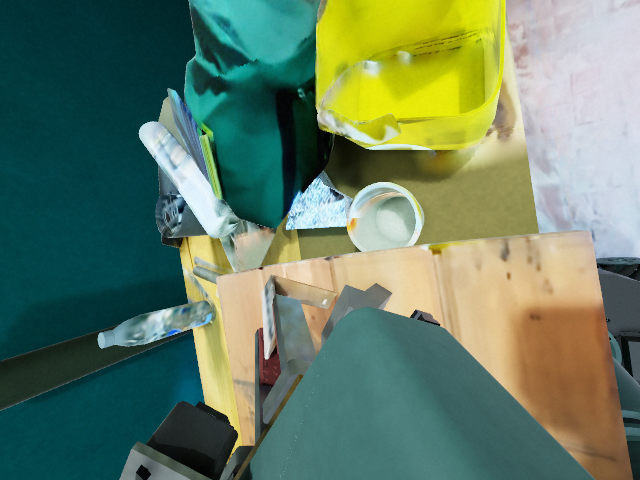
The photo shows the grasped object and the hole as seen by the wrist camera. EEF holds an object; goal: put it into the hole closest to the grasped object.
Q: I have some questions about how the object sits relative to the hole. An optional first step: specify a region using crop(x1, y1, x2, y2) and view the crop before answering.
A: crop(240, 250, 370, 380)
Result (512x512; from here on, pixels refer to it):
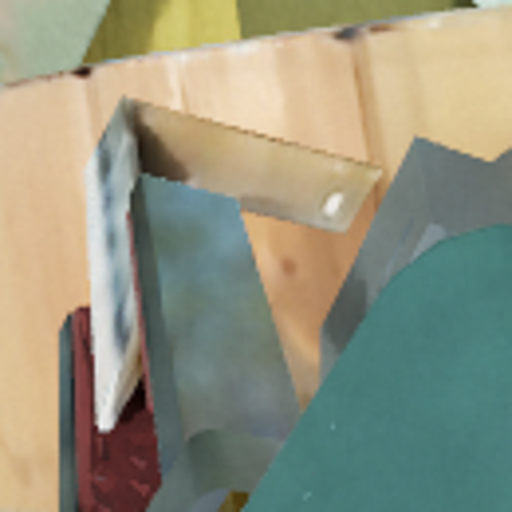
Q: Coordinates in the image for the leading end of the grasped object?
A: (362, 201)
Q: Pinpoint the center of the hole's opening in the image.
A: (394, 255)
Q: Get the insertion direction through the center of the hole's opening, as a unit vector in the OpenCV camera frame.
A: [0.93, 0.35, 0.11]
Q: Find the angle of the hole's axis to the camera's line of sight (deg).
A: 73 degrees
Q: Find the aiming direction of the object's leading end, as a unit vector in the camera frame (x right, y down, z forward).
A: [0.85, 0.33, 0.40]
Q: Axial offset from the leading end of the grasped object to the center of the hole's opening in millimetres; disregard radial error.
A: 10 mm
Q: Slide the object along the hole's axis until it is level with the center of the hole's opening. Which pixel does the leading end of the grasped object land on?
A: (401, 214)
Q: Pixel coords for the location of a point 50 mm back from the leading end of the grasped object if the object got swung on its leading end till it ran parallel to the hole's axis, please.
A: (155, 129)
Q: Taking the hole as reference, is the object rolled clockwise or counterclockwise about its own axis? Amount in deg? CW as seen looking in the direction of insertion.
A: 0 degrees
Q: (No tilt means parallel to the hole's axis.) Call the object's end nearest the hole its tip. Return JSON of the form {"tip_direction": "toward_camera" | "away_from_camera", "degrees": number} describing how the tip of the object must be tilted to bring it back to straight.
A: {"tip_direction": "toward_camera", "degrees": 17}
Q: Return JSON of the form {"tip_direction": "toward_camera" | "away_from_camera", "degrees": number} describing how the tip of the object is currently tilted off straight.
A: {"tip_direction": "away_from_camera", "degrees": 17}
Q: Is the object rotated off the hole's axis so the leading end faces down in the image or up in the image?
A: up
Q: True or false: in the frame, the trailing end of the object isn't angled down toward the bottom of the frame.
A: False
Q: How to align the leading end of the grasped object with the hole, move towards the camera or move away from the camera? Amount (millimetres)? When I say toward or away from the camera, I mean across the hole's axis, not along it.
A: Unclear from this view: somewhere between 15 mm towards and 2 mm towards. I'd look again from closer, or from another side.
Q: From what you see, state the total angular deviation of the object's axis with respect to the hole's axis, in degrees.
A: 17 degrees
